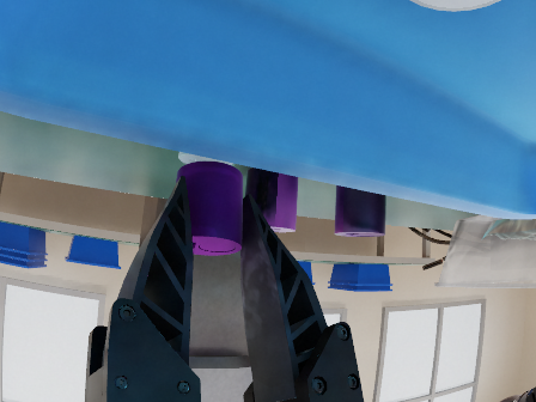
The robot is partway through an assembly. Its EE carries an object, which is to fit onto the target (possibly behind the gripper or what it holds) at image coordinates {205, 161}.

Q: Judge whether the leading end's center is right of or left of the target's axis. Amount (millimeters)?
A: Right, 2.4 mm
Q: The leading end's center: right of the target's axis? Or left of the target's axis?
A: Right
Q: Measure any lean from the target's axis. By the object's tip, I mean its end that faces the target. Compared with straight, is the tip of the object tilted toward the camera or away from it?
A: The tip is tilted 13° away from the camera.
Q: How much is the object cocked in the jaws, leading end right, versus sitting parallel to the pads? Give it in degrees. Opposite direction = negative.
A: -1
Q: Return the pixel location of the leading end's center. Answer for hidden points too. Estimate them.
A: (210, 176)
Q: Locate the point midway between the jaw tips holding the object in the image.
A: (207, 194)
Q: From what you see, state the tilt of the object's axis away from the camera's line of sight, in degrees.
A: 64 degrees
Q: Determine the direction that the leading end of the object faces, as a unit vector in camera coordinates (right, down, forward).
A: [0.02, -0.88, 0.48]
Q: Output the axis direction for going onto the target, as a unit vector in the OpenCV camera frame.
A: [0.08, -0.96, 0.27]
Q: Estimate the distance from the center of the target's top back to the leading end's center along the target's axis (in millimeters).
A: 6.0 mm
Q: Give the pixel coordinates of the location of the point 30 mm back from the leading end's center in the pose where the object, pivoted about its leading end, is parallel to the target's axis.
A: (202, 249)
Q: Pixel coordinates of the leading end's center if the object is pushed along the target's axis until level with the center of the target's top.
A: (211, 162)
